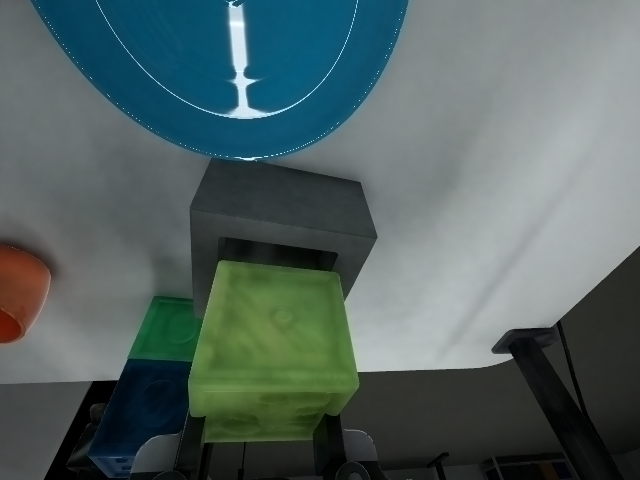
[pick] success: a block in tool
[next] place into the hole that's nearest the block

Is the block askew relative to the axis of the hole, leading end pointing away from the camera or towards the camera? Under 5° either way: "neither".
neither
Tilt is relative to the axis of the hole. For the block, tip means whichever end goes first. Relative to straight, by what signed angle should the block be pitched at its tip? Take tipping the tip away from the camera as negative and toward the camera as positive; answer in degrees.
+2°
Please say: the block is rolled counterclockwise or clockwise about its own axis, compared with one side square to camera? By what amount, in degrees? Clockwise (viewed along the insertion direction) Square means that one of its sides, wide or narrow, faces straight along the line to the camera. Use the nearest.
clockwise, 7°
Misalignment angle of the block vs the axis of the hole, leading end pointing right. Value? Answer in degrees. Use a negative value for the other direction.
-1
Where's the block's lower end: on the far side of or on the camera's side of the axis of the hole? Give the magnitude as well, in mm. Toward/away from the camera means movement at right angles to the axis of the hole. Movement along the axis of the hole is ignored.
far side, 3 mm
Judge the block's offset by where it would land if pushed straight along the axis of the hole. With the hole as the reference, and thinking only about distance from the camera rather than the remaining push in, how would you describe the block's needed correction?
Closer to the camera
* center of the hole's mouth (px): [272, 282]
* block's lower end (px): [272, 301]
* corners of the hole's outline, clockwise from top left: [218, 235], [339, 252], [311, 317], [214, 308]
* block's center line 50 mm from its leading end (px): [268, 408]
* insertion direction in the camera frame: [-0.07, -0.67, 0.74]
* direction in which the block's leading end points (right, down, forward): [-0.09, -0.65, 0.76]
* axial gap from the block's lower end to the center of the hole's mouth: 10 mm
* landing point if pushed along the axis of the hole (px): [273, 286]
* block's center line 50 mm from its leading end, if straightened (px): [266, 410]
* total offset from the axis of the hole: 3 mm
